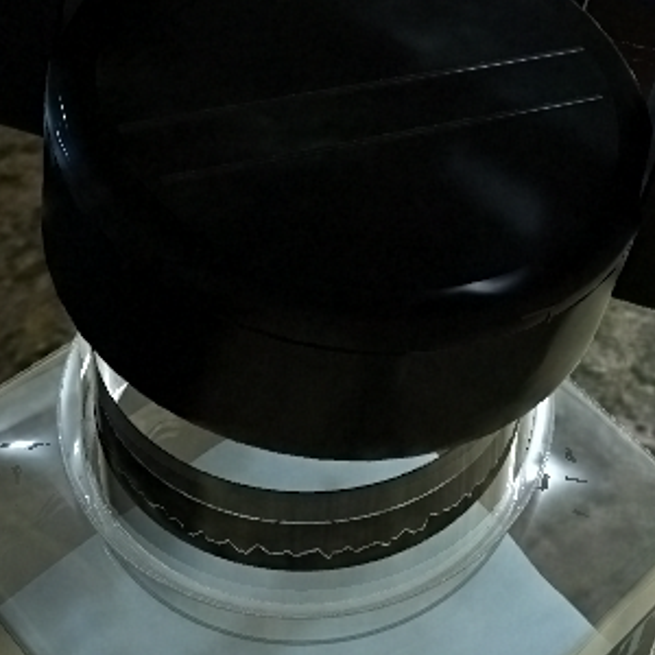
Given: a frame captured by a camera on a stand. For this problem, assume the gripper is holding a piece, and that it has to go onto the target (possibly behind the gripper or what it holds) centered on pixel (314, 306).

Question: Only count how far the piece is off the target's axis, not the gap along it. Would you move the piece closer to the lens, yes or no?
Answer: No
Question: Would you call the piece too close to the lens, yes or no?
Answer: Yes
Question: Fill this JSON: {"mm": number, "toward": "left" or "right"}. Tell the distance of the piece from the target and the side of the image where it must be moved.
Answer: {"mm": 2, "toward": "left"}
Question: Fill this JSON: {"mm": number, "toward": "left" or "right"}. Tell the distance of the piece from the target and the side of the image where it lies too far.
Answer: {"mm": 2, "toward": "right"}
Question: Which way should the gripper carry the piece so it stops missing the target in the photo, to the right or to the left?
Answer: It should carry it to the left.
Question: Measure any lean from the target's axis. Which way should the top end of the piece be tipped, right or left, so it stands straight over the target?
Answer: It should be tipped left.
